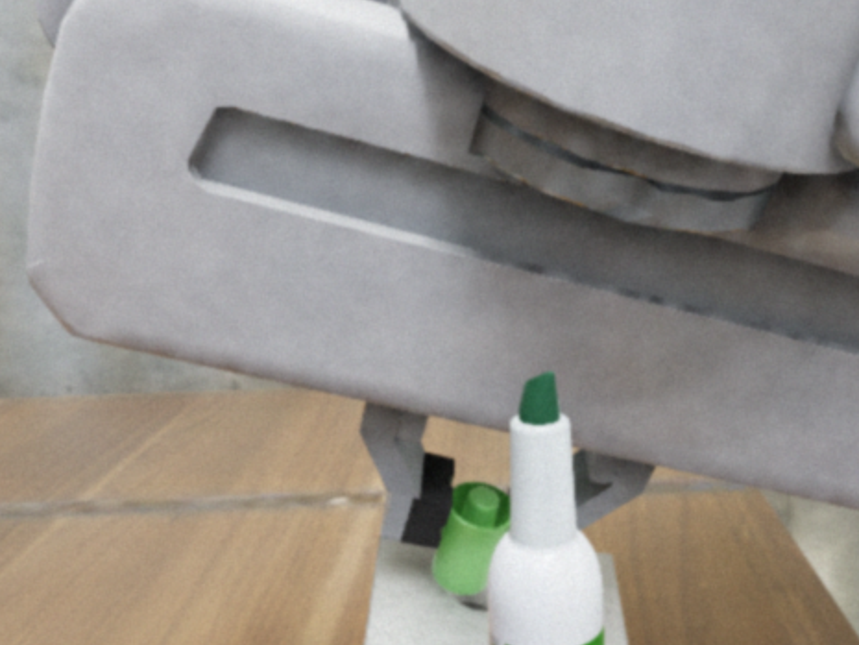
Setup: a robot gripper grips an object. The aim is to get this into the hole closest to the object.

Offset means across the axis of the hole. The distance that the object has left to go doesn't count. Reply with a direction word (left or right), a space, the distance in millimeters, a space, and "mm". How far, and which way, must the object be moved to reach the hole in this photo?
right 5.7 mm

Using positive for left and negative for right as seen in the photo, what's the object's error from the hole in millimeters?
+5.7 mm

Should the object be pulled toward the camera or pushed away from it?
pushed

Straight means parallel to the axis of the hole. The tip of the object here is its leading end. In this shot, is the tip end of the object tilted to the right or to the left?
It's tilted to the left.

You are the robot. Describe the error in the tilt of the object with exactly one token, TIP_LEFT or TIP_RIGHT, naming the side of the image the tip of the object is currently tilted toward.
TIP_LEFT

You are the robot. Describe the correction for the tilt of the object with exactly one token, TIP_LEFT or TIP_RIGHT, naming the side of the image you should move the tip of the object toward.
TIP_RIGHT
